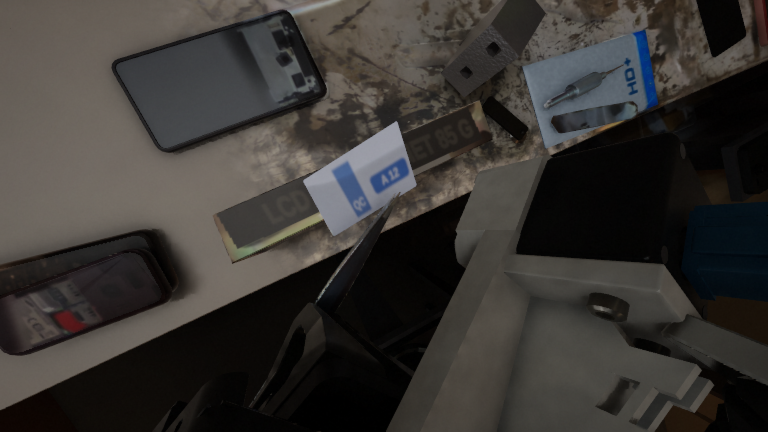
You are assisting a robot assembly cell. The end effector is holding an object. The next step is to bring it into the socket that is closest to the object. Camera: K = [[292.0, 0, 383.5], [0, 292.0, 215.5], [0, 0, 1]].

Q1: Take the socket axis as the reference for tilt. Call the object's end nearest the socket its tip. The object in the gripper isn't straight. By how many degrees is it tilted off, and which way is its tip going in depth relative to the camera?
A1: 4°, tip toward the camera

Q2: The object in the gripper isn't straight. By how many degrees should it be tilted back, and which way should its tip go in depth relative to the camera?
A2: 4°, tip away from the camera

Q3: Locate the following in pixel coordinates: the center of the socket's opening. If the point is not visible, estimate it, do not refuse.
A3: (493, 49)

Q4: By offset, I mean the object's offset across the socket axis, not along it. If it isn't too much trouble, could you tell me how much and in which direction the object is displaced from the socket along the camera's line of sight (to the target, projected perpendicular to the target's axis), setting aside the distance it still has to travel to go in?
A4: 6 mm toward the camera

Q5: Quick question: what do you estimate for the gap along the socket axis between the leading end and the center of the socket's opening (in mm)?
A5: 141

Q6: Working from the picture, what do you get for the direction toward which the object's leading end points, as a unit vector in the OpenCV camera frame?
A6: [0.52, -0.82, 0.24]

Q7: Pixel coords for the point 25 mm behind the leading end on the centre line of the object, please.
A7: (374, 228)

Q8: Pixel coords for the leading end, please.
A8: (397, 192)

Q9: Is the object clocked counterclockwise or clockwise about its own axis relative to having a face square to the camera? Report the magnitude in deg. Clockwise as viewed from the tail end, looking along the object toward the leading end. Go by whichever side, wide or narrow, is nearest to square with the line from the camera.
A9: 17 deg clockwise

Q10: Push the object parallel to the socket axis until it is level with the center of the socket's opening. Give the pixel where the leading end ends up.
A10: (497, 42)

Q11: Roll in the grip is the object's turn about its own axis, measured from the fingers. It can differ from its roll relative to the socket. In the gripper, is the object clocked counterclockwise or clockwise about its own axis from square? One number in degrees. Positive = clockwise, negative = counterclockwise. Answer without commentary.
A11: -6
